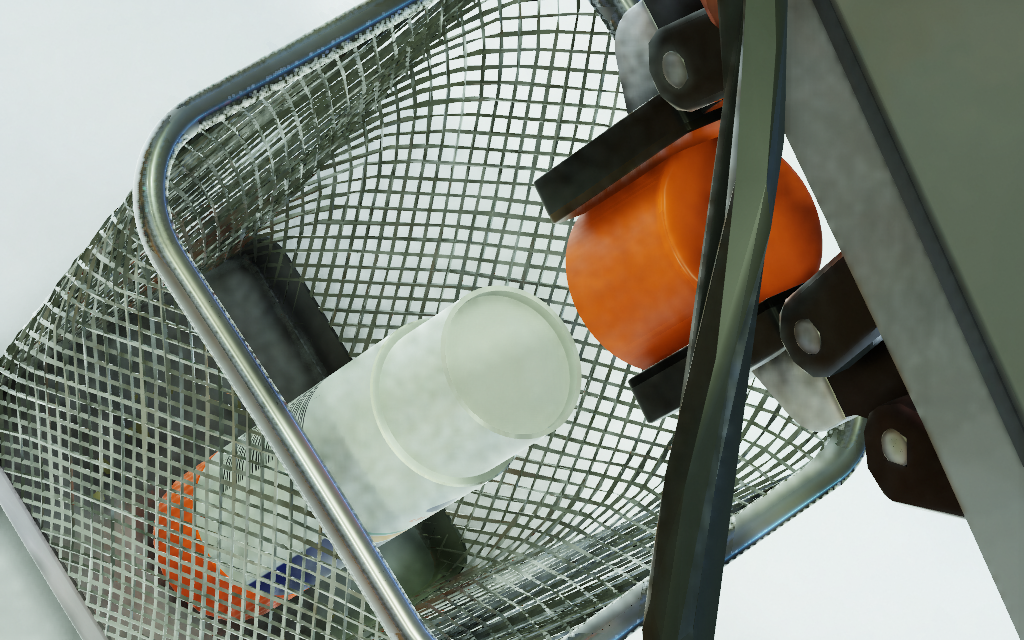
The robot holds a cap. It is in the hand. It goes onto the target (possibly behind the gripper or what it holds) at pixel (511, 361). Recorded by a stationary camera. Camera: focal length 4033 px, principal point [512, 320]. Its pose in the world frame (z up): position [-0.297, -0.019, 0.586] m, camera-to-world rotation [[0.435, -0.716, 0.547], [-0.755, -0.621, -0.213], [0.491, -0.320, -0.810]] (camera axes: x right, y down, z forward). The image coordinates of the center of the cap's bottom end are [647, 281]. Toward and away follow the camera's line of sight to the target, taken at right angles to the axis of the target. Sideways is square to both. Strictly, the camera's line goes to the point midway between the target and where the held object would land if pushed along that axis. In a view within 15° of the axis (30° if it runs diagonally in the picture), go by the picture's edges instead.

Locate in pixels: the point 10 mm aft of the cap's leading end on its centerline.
[685, 258]
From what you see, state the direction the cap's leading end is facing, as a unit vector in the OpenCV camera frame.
[-0.49, 0.32, 0.81]
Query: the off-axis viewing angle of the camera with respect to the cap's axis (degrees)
38°
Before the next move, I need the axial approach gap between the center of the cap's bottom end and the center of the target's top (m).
0.031 m
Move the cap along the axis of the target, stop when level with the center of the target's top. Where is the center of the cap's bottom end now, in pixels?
[537, 351]
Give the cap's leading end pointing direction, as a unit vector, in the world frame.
[0.00, 0.01, -1.00]
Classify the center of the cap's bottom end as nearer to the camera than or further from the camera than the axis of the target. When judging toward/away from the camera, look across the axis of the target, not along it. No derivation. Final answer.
Further
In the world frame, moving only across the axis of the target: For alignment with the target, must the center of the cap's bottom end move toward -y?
No
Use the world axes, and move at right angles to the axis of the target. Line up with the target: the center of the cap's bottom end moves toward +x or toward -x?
-x
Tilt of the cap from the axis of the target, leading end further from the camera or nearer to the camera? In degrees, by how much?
0°
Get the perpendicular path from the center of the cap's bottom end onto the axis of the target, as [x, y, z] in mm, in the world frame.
[-4.4, 2.6, 0.0]
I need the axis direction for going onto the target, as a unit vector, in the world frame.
[0.00, 0.00, -1.00]
